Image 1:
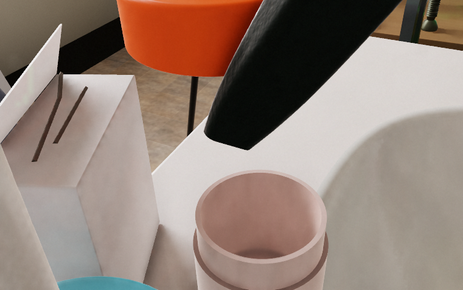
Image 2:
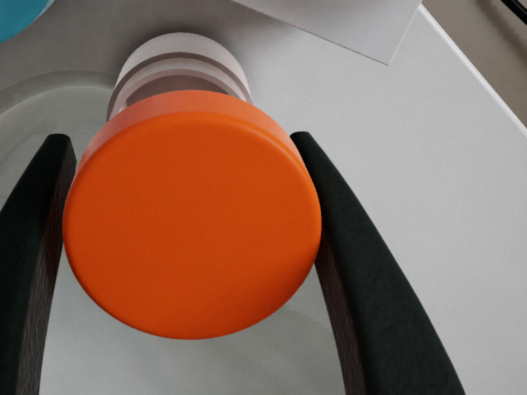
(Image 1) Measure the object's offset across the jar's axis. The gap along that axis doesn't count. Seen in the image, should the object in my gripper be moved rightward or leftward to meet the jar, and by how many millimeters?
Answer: Rightward, 13 mm
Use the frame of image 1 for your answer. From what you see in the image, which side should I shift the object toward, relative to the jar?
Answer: The right
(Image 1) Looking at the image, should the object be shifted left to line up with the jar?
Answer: No
